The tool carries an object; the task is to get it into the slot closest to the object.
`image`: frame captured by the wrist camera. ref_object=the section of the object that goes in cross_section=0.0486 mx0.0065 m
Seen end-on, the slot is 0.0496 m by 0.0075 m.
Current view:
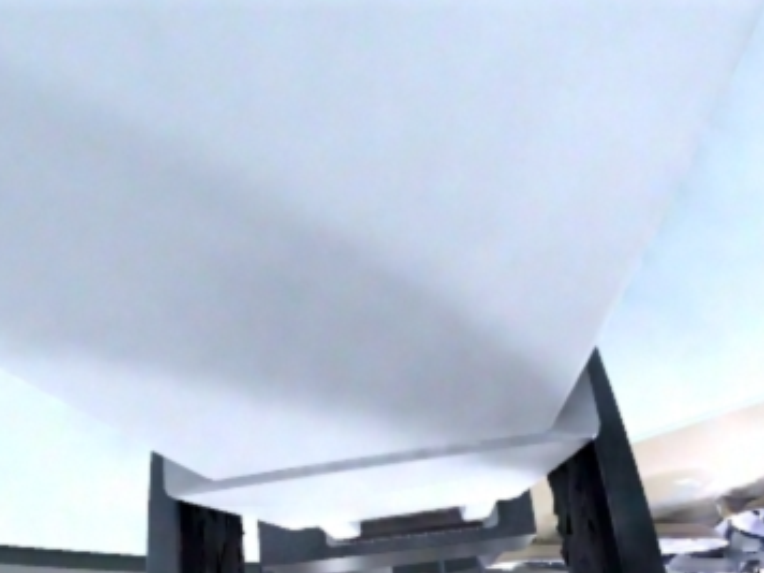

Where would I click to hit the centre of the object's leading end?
[410, 519]

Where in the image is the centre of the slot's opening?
[411, 523]

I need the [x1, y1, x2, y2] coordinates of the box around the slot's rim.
[333, 502, 490, 544]

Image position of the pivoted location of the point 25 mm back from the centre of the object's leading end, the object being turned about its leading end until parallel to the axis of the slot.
[403, 498]

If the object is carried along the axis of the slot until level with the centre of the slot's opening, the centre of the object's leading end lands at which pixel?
[412, 524]

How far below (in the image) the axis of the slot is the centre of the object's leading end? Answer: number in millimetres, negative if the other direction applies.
0.1

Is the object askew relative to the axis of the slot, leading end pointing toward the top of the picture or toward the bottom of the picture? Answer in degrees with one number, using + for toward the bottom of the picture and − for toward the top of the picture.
-4

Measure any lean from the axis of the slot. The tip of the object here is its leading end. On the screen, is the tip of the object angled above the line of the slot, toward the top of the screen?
Yes

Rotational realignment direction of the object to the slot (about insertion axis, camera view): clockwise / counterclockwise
clockwise

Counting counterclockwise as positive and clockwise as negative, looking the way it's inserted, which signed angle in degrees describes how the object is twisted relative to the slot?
2°
